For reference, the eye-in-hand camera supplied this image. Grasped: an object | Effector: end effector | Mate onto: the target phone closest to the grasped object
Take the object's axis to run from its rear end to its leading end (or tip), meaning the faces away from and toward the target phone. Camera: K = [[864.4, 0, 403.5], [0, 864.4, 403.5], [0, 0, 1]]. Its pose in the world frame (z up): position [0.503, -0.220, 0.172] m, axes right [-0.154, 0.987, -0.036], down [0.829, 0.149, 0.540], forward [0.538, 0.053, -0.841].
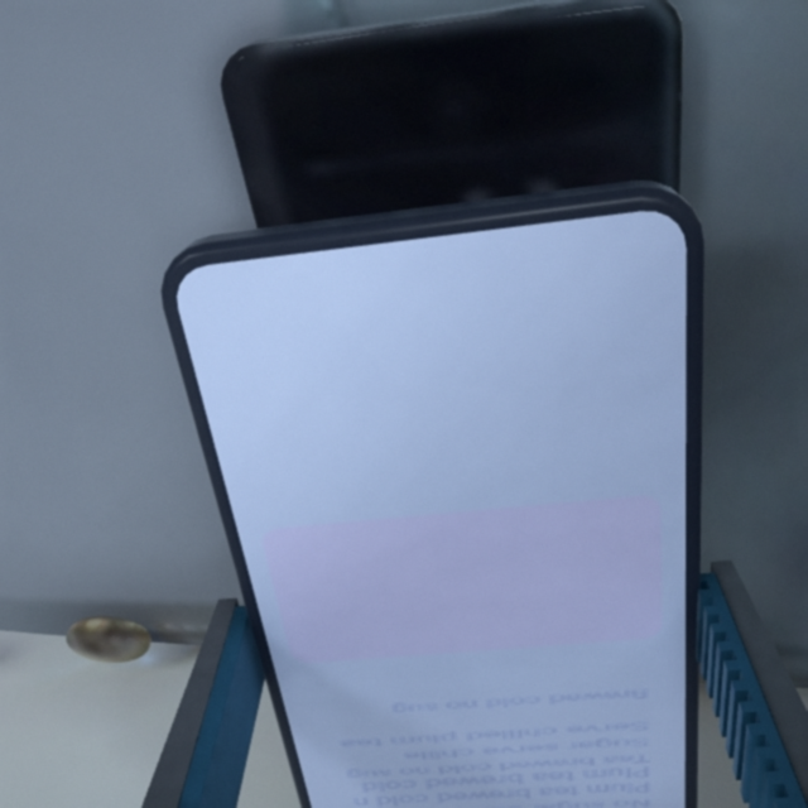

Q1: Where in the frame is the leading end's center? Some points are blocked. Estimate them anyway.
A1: (470, 601)
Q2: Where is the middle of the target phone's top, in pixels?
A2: (492, 434)
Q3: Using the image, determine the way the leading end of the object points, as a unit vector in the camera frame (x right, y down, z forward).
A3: [0.05, -0.44, 0.90]
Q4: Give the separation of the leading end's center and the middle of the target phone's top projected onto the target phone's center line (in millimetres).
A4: 43 mm
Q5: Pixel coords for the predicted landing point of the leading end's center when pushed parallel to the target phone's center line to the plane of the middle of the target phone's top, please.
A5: (465, 464)
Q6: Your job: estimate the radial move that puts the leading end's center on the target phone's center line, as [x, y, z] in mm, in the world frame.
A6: [-9.5, 4.4, 0.0]
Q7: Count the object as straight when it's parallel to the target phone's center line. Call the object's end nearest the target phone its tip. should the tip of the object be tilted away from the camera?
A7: no
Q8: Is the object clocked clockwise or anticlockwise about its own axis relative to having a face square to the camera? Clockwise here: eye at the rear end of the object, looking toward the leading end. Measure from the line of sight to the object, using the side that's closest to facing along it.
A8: anticlockwise
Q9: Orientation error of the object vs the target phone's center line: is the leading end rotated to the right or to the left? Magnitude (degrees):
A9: 0°
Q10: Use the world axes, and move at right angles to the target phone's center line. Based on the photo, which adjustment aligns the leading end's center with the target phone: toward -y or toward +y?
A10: +y
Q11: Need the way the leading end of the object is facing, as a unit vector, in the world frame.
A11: [0.11, 0.03, -0.99]
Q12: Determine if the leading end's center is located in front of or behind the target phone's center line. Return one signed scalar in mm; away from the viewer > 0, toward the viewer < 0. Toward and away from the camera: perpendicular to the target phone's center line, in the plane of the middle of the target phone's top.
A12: 8
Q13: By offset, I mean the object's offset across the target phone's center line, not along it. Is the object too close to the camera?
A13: No.
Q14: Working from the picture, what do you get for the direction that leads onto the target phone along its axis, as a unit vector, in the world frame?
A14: [0.00, 0.00, -1.00]
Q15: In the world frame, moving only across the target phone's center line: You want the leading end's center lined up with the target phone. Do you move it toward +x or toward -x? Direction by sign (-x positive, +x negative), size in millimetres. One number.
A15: 10
